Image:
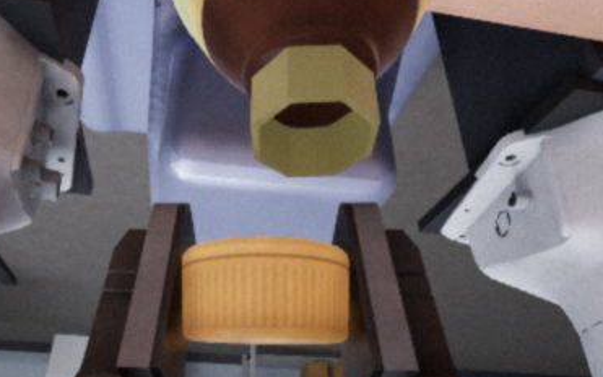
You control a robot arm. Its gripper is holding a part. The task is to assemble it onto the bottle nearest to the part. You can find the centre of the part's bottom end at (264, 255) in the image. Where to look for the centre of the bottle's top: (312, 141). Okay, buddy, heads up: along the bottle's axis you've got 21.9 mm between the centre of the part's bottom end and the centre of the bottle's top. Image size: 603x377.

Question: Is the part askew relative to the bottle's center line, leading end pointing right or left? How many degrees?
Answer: right, 1°

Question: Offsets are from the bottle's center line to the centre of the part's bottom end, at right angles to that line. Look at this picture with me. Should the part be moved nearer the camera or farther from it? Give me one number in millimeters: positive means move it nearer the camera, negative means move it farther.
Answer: +6.8 mm

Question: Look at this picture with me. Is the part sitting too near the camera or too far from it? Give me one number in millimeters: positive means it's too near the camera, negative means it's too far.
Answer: -6.8 mm

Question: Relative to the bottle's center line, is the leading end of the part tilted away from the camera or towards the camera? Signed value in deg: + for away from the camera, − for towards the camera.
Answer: -13

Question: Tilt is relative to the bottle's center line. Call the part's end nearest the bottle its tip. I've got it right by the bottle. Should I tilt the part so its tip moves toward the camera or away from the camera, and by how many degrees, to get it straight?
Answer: Tip away from the camera, 13°
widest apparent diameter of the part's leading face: 166 px
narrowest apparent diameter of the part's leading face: 37 px
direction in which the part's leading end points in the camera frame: [0.02, -0.97, 0.25]
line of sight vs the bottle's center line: 51°
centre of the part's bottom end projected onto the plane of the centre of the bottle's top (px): (265, 163)
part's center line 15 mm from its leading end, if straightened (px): (264, 330)
